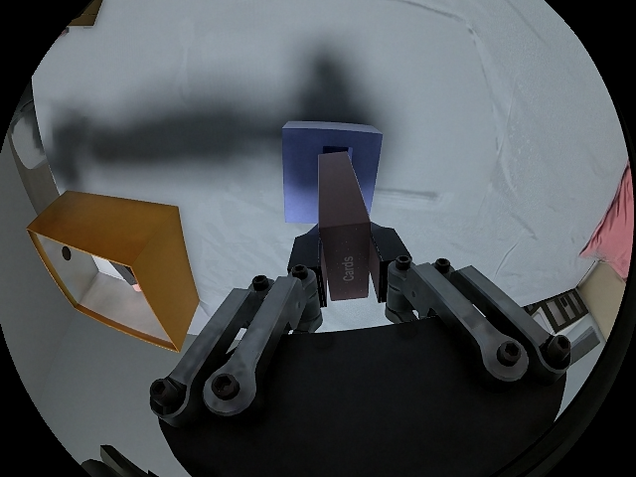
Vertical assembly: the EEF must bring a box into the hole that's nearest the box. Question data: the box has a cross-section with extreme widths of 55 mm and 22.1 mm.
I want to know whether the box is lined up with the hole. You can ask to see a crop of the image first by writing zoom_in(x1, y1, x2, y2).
zoom_in(230, 120, 430, 320)
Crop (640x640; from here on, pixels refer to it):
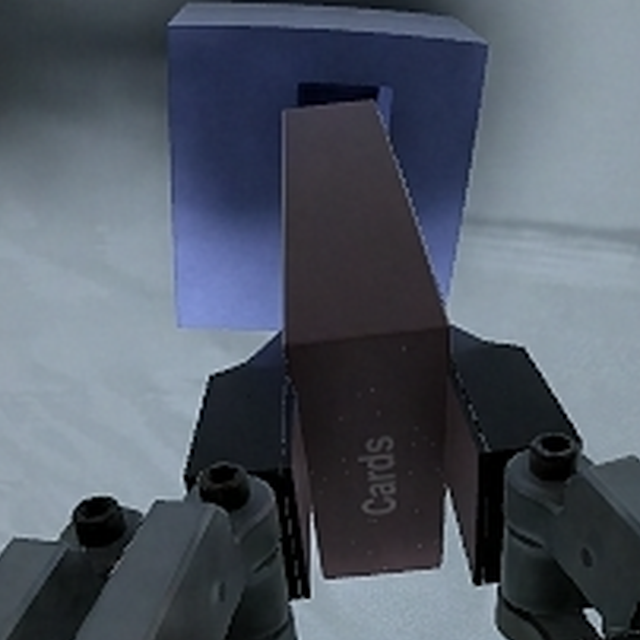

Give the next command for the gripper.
Tilt the box's tail end 3° to the near side, pivoting on its leading end. Twist it 10° clockwise, as seen from its tail end. Move the box 4.6 mm to the far side. Then push it straight in.
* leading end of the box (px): [339, 206]
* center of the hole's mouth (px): [337, 183]
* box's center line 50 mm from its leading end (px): [357, 325]
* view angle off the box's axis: 27°
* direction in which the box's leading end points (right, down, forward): [0.00, -0.65, 0.76]
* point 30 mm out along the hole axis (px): [345, 229]
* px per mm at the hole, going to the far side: 3.2
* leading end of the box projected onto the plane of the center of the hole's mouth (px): [333, 169]
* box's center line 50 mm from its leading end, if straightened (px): [357, 313]
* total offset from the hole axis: 4.6 mm
